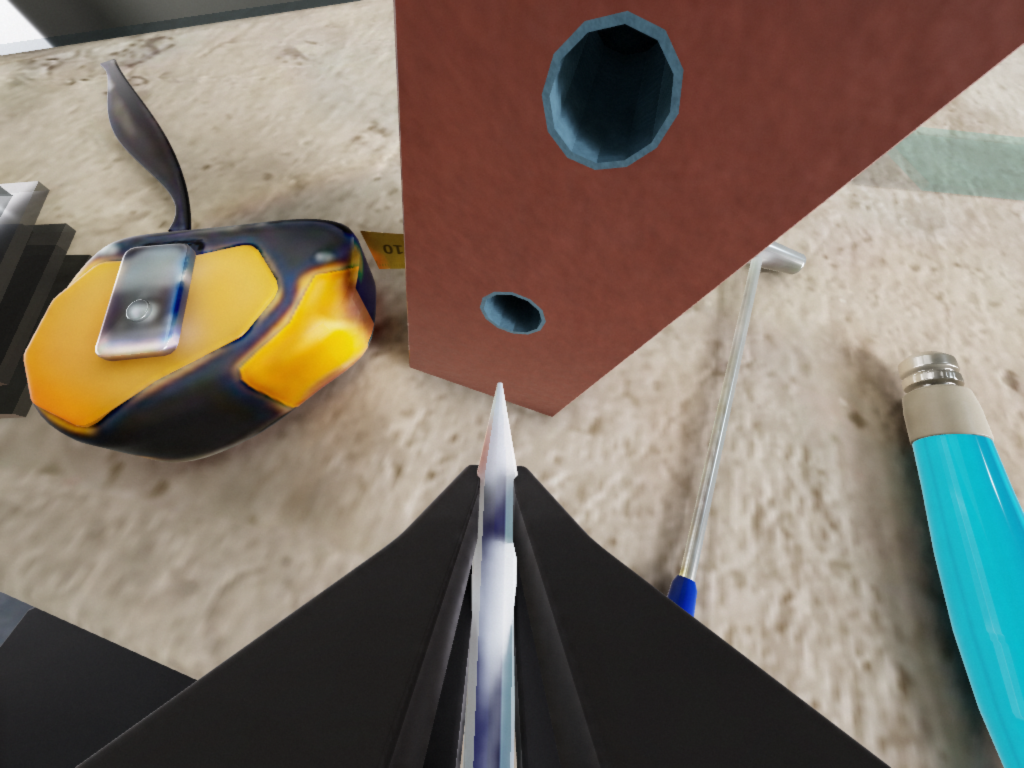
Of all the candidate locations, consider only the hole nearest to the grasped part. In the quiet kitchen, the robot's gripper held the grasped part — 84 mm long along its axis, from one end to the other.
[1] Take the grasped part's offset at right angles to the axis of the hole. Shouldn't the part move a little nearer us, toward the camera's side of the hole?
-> Yes

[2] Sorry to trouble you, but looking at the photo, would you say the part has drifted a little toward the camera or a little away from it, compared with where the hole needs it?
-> away

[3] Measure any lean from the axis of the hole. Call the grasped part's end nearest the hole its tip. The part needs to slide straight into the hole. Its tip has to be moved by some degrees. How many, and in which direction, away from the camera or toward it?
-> 5 degrees, away from the camera.

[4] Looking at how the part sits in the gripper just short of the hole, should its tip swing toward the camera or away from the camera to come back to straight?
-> Its tip should swing 5° away from the camera.

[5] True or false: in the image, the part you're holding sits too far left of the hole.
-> False

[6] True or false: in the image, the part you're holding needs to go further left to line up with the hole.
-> True

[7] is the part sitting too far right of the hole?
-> yes

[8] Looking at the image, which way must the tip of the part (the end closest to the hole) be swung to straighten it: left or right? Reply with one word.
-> right
